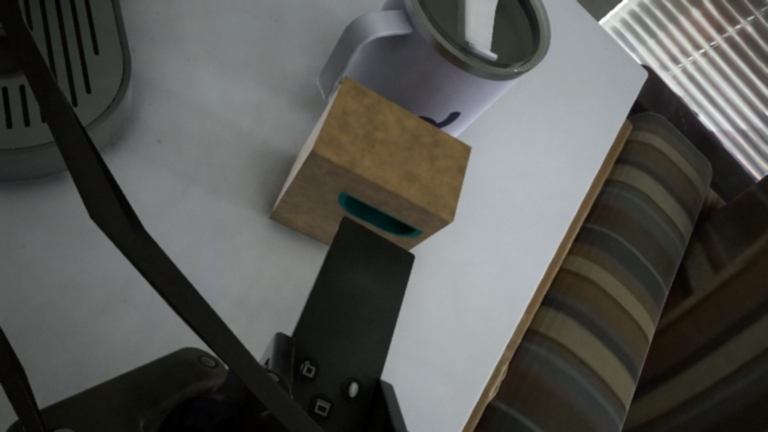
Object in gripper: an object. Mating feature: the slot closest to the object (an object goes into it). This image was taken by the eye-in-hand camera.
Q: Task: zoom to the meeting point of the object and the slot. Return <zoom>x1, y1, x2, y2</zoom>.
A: <zoom>140, 62, 510, 432</zoom>
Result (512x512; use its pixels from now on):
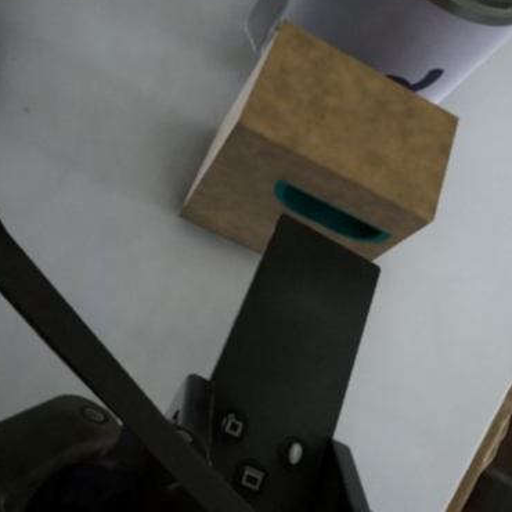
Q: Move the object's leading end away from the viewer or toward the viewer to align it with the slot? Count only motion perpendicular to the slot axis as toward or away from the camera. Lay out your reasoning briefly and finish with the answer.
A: Leading end at (324, 248), slot at (327, 216)
Gap along the axis ≈ 18.0 mm
Pushed straight in, it lands at (339, 203)
Its miss has a component of 15.4 px toward the viewer
Scale that way ≈ 1.4 px/mm
Offset = 15.4 / 1.4 = 11.0 mm
Answer: Away
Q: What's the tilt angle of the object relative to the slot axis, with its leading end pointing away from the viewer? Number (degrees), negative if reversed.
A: 9
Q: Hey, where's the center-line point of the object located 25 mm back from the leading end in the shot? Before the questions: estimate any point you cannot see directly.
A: (301, 310)
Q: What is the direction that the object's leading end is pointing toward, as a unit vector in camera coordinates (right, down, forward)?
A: [0.27, -0.73, 0.63]
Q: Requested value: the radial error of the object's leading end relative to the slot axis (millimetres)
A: 11.3
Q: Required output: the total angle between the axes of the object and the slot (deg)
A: 10
